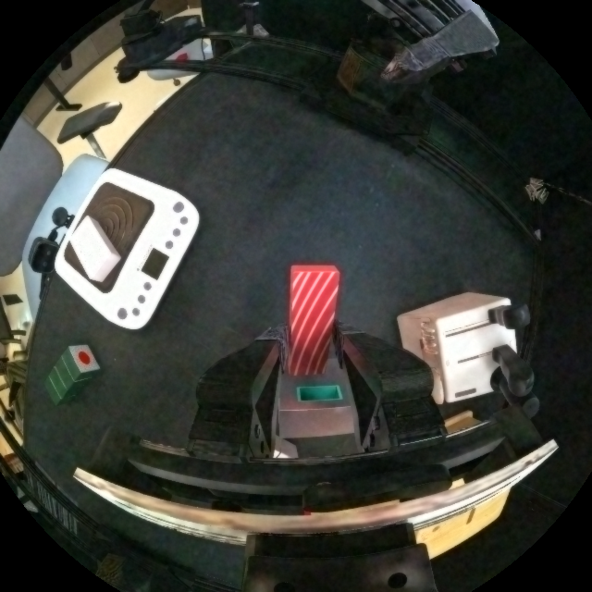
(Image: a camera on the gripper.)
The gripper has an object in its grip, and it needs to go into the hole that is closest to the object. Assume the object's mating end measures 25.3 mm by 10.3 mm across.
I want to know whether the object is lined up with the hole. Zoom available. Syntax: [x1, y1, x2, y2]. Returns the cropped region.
[190, 220, 410, 440]
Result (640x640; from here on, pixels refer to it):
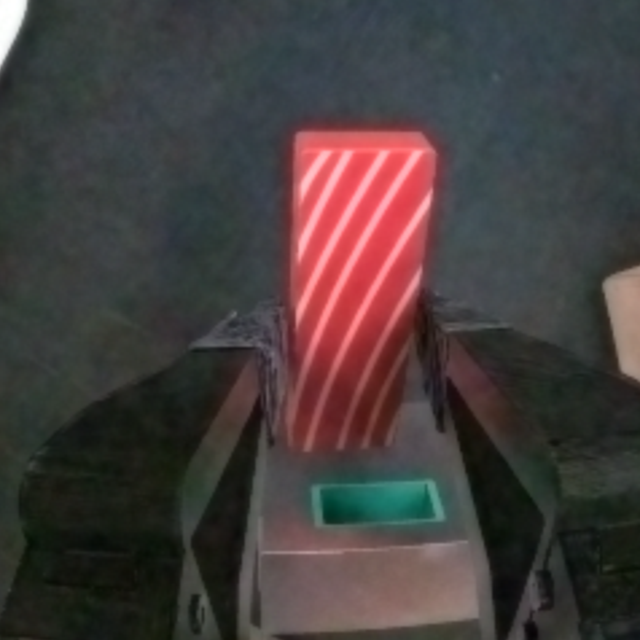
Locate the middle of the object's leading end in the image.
(339, 435)
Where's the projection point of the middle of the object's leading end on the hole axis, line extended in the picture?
(383, 464)
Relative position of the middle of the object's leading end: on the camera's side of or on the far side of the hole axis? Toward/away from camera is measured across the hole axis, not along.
far side
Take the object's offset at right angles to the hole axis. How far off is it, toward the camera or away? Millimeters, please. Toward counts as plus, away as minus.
-8.5 mm
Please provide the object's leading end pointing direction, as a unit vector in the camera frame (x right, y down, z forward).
[-0.04, 0.89, 0.46]
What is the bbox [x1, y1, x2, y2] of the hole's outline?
[319, 482, 436, 524]
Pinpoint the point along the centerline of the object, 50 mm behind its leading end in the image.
(356, 257)
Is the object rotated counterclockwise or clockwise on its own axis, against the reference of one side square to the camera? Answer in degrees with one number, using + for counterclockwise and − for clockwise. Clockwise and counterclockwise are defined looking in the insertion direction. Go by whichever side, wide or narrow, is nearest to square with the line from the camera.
+12
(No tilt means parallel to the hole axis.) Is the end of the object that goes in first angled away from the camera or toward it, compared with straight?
away
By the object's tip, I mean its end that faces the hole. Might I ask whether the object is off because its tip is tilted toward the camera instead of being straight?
No
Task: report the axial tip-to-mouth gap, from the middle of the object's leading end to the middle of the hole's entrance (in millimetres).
13.7 mm
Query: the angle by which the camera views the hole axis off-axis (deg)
43°
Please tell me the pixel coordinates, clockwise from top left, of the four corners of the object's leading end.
(285, 423), (386, 417), (395, 446), (289, 453)
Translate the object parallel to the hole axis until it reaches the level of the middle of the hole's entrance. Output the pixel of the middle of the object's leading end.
(336, 474)
